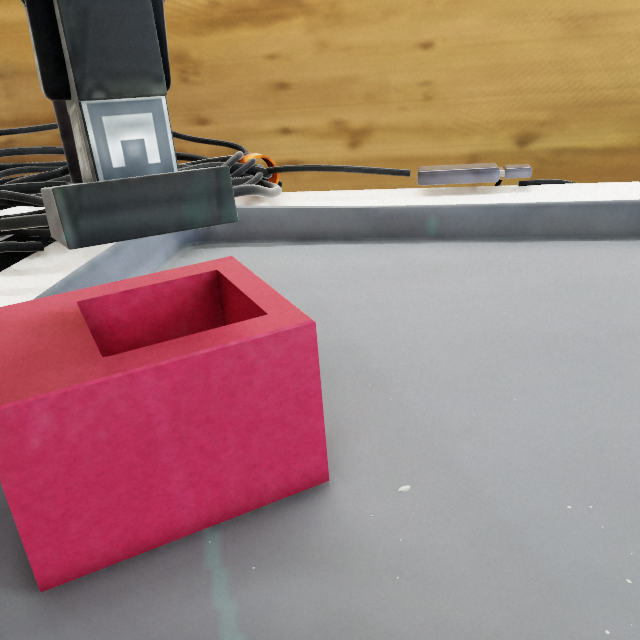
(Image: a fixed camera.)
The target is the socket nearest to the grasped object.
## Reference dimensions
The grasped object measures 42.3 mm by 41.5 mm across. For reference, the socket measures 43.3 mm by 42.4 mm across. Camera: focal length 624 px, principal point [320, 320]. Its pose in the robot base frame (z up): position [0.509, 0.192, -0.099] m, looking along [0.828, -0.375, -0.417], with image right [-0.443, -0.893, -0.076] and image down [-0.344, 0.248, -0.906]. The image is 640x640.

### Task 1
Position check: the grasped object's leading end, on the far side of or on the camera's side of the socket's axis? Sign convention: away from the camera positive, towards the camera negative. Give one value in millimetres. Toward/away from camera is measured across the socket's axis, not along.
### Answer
+4.4
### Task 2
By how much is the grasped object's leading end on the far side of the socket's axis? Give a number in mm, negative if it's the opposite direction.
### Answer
+4.4
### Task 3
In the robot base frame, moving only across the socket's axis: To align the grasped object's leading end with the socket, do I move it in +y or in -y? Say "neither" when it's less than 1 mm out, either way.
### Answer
-y
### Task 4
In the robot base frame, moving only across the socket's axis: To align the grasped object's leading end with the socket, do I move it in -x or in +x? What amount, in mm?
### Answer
-x, 4.8 mm
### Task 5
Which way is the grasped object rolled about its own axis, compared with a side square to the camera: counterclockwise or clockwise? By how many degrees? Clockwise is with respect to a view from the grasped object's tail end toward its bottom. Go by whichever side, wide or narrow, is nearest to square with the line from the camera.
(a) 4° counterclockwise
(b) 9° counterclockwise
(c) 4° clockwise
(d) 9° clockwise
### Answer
b
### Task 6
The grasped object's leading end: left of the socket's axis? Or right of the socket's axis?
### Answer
Left
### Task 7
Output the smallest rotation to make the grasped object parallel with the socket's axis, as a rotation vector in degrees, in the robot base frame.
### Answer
[-2, -10, 0]
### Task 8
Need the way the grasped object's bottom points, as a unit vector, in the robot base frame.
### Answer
[-0.17, 0.04, -0.98]
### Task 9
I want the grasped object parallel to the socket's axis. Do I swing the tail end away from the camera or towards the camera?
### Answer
Towards
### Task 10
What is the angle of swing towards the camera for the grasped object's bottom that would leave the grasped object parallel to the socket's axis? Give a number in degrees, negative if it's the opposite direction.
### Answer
-10
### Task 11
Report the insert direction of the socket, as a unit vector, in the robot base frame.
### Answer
[0.00, 0.00, -1.00]
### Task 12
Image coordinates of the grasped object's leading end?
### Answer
[140, 231]
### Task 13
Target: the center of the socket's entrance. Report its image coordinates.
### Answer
[166, 307]
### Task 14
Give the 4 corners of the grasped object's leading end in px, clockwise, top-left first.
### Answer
[52, 238], [197, 216], [239, 222], [62, 251]
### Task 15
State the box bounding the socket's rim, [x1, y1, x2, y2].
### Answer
[76, 269, 268, 359]
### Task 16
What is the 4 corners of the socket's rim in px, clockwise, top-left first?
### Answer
[76, 301], [218, 269], [268, 314], [98, 359]
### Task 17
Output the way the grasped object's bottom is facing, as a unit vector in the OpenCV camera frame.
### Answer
[0.12, 0.96, 0.26]
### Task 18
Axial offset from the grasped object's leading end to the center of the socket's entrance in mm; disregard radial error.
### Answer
21.2 mm
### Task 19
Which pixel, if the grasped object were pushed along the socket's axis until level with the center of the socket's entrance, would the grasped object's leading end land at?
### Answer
[154, 304]
